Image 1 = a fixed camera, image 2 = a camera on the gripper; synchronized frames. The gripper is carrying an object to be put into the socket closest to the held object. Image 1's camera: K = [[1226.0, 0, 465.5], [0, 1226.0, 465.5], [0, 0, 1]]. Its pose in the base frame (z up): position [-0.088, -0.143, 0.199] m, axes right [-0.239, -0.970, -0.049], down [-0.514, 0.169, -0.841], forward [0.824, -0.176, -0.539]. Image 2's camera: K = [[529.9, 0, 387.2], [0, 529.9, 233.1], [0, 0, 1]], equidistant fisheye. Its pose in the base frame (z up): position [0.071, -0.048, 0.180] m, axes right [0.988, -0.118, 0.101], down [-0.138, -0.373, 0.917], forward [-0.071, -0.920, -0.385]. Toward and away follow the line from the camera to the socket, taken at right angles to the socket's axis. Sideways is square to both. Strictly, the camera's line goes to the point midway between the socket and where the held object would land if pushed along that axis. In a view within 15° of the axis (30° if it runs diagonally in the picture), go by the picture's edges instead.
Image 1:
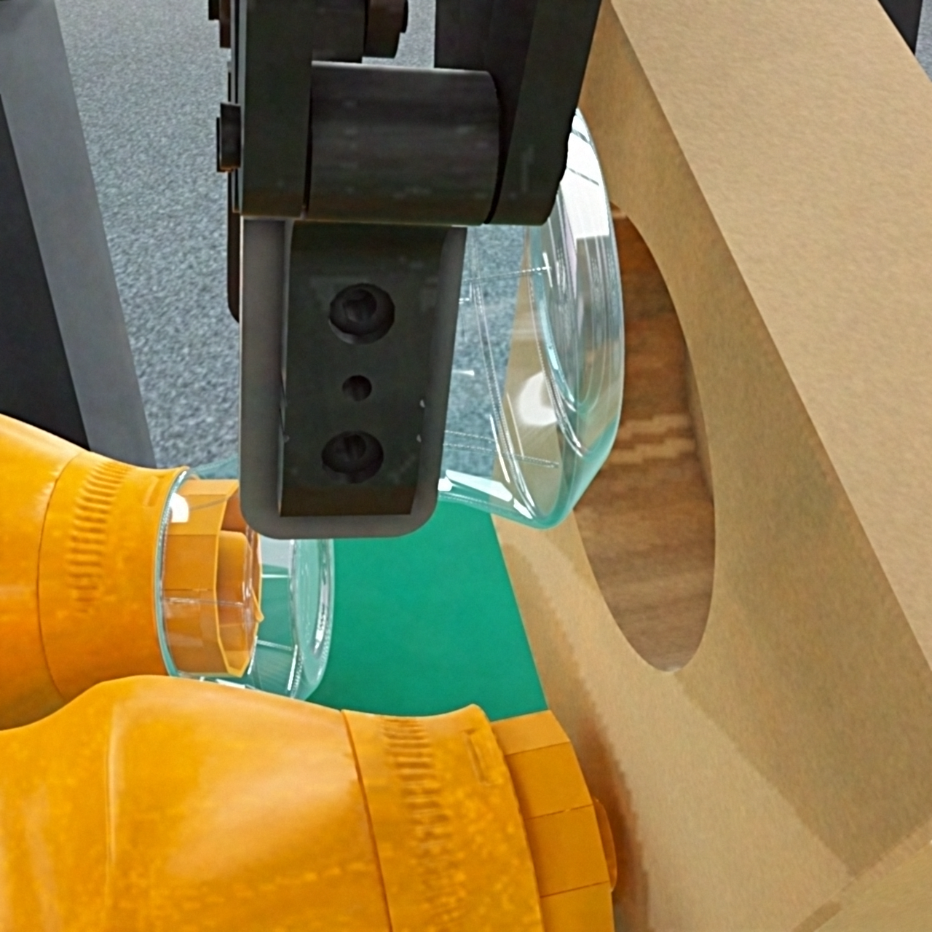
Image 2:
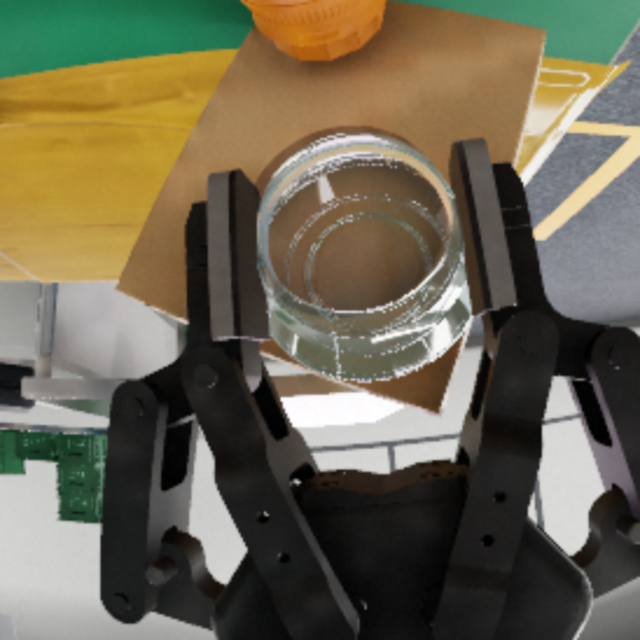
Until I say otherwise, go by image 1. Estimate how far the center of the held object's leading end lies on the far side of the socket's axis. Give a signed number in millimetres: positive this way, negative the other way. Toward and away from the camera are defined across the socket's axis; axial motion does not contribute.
-4.0
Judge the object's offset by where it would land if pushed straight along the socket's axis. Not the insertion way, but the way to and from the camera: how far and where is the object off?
4.0 mm too close to the camera
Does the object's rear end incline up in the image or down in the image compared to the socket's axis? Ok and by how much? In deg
1 degree up
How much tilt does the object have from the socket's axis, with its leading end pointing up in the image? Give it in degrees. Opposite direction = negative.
-1
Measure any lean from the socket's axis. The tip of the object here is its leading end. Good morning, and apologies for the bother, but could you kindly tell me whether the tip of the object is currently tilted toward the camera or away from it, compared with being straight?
Toward
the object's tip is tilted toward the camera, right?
yes
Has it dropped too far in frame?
No
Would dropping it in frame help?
Yes
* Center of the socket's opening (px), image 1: (618, 436)
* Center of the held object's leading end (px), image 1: (573, 278)
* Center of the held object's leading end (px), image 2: (368, 271)
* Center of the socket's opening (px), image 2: (341, 214)
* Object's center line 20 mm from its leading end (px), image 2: (361, 245)
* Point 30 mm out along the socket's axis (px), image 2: (318, 166)
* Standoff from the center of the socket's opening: 4.0 mm
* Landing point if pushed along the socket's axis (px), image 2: (370, 276)
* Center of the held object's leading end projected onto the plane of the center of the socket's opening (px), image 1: (602, 274)
